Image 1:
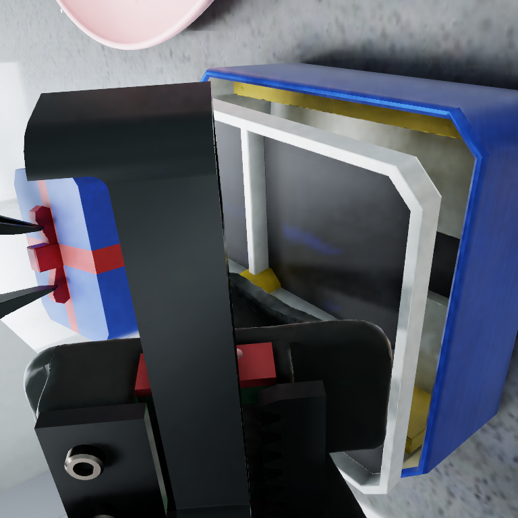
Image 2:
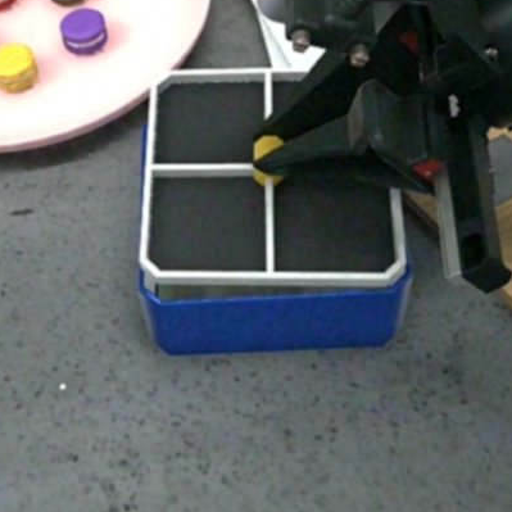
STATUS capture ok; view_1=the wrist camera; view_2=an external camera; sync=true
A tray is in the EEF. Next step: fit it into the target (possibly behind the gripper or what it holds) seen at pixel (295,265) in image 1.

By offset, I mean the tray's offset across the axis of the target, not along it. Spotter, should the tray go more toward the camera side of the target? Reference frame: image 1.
No
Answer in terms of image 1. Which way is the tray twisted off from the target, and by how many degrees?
Clockwise, 3°
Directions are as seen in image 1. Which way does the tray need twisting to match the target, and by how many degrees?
Counterclockwise, 3°
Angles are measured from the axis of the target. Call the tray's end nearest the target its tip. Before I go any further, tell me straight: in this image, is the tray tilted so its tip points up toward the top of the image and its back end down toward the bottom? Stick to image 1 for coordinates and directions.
Yes
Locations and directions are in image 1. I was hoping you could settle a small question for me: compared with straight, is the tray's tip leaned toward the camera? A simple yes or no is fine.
Yes
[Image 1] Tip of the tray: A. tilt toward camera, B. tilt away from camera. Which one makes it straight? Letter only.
B
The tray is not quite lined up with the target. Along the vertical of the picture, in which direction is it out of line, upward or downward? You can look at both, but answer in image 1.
Downward
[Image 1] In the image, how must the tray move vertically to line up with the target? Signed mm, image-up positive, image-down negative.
+2 mm
